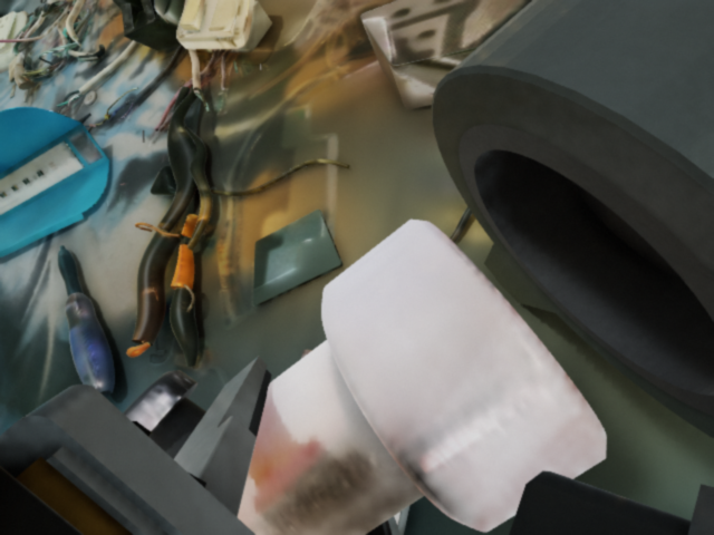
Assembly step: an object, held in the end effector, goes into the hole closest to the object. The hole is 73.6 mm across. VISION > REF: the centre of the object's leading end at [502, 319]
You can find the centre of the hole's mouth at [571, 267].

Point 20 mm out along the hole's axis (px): [507, 315]
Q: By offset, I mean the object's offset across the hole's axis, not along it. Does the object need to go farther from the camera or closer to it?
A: Closer to the camera, by 3.4 mm.
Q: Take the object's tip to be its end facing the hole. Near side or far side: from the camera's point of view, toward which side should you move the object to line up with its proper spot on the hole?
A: Near side
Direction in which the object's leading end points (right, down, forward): [0.78, -0.61, -0.13]
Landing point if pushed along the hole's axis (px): [568, 269]
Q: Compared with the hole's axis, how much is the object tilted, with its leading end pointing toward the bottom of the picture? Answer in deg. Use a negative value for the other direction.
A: 1
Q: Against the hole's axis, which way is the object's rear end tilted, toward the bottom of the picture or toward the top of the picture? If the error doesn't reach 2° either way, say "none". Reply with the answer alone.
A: none
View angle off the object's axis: 85°
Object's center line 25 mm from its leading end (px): [427, 372]
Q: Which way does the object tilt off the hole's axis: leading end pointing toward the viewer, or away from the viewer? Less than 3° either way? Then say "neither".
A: neither
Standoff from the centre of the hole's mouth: 21.1 mm
